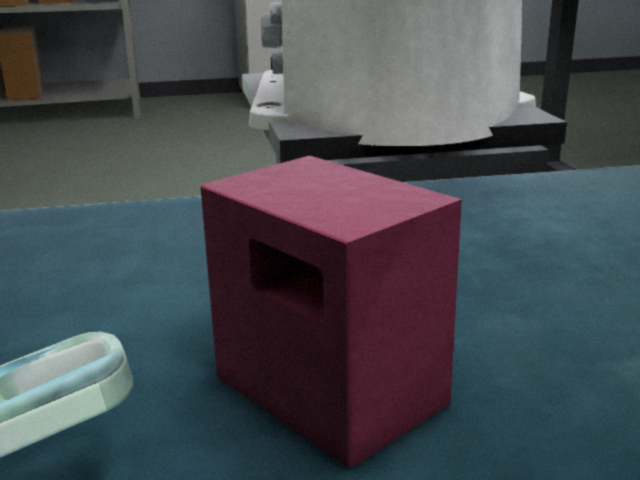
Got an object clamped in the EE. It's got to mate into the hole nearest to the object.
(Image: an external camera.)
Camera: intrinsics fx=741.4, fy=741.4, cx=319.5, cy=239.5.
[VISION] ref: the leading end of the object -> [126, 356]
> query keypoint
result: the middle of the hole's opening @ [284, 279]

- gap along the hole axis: 35.5 mm
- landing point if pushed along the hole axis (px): [252, 304]

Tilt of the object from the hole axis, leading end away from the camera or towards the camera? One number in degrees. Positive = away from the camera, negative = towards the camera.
-13

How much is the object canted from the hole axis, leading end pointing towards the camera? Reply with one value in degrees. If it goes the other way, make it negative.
13

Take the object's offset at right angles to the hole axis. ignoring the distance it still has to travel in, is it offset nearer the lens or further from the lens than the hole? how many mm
further from the lens, 17.5 mm

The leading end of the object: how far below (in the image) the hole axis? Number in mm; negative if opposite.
3.0
